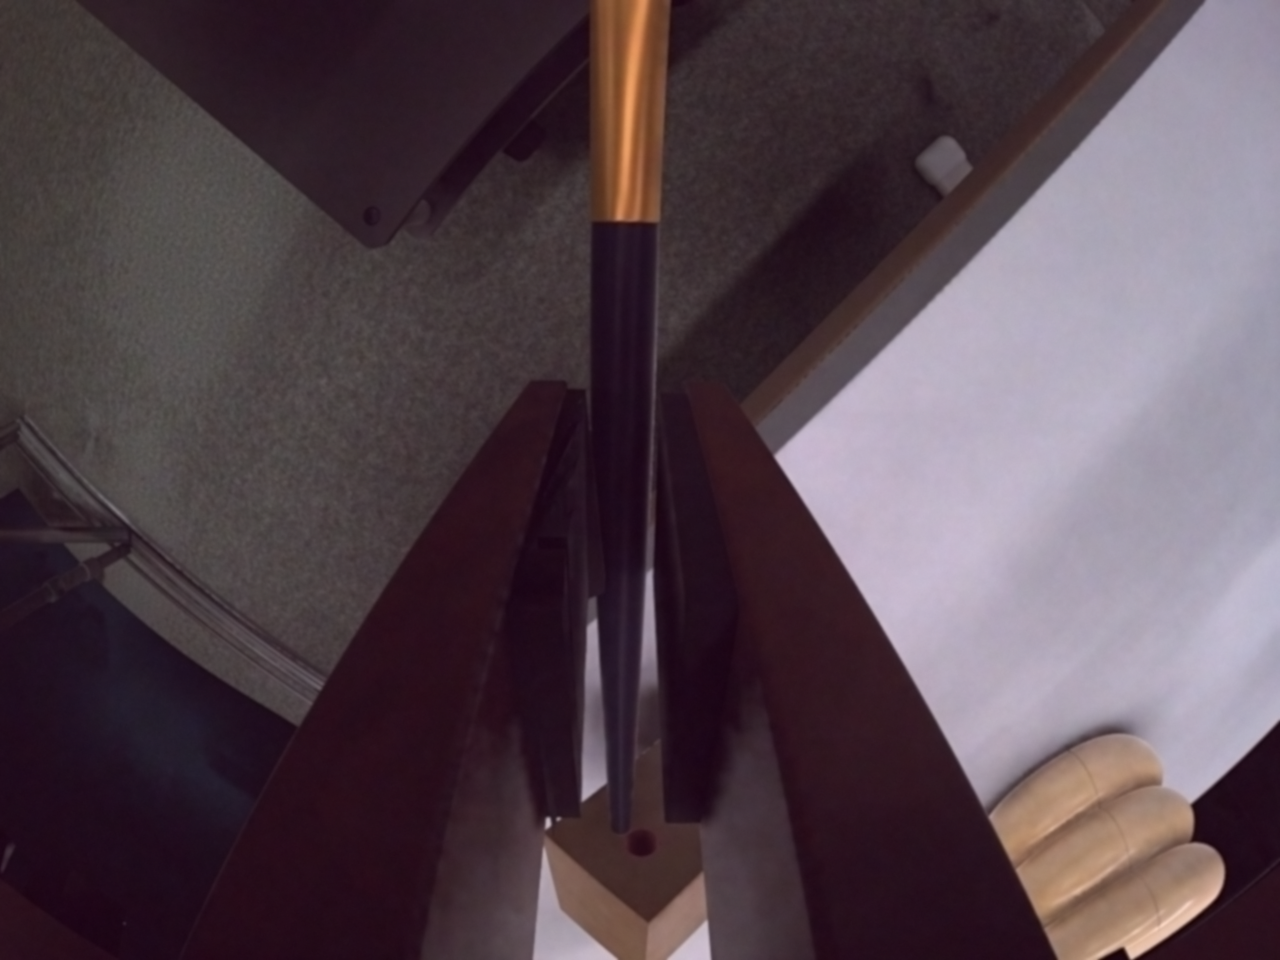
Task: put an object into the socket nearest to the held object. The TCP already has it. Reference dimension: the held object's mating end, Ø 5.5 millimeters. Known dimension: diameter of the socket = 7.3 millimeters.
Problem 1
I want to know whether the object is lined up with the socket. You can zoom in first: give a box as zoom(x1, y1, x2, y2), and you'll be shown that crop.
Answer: zoom(510, 740, 680, 910)
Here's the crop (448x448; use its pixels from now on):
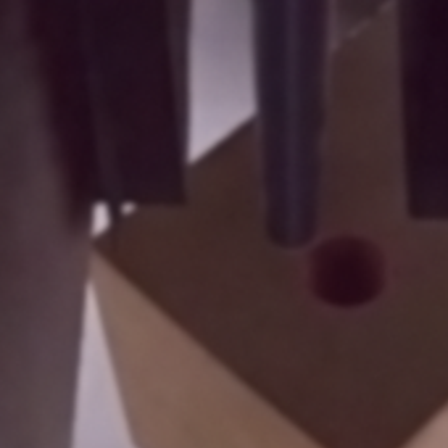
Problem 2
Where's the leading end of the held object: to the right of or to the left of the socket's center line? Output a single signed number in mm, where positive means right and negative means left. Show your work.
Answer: Leading end at [291, 237], socket at [346, 271]
Gap along the axis ≈ 12.4 mm
Pushed straight in, it lands at [293, 305]
Its miss has a component of 53.0 px left
Scale that way ≈ 11.94 px/mm
Offset = 53.0 / 11.94 = 4.4 mm
Answer: -4.4
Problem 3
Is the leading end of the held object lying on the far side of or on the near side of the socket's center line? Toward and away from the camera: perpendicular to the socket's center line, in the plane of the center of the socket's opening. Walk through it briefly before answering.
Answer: Leading end at [291, 237], socket at [346, 271]
Gap along the axis ≈ 12.4 mm
Pushed straight in, it lands at [293, 305]
Its miss has a component of 35.0 px to the near side
Scale that way ≈ 9.92 px/mm
Offset = 35.0 / 9.92 = 3.5 mm
Answer: Near side
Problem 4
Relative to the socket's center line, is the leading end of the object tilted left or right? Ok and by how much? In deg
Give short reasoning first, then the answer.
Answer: Leading end at [291, 237]
20 mm back along its center line: [290, 97]
If it were straight, that would be at [288, 99]
The difference has a component of 2.3 px right
At about 14.7 px/mm, that's 2.3 / 14.7 = 0.2 mm
Its back end leans asin(0.2 / 20) = 1° that way, so its leading end points left
Answer: 1° left
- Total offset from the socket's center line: 5.7 mm
